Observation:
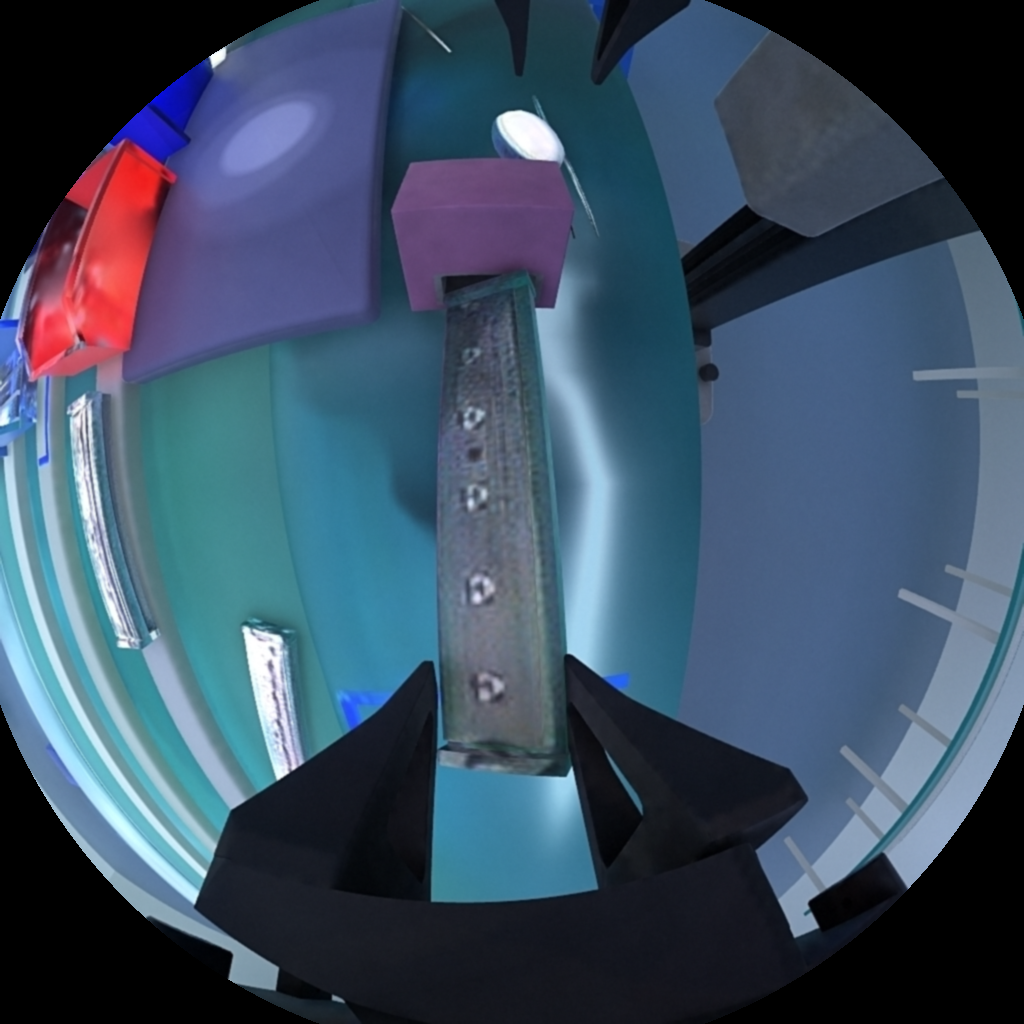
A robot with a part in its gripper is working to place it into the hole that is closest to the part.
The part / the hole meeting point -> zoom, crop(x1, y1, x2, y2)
crop(220, 230, 680, 690)
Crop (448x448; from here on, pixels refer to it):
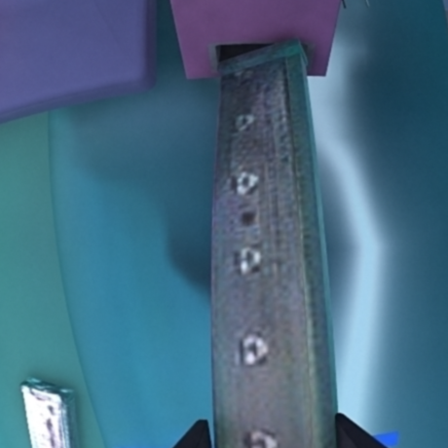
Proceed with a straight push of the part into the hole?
No. Roll the part 22° clockwise, as seen from its tail end. Then push it straight in.
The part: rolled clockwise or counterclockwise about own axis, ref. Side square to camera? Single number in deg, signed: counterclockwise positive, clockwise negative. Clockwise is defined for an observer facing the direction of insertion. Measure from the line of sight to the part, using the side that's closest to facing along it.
+21
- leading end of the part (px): (261, 59)
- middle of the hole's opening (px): (261, 56)
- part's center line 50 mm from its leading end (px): (263, 139)
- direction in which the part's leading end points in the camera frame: [-0.05, -0.95, 0.29]
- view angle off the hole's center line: 40°
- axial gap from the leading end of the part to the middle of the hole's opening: 2.1 mm
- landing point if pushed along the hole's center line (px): (261, 56)
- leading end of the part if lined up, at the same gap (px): (261, 59)
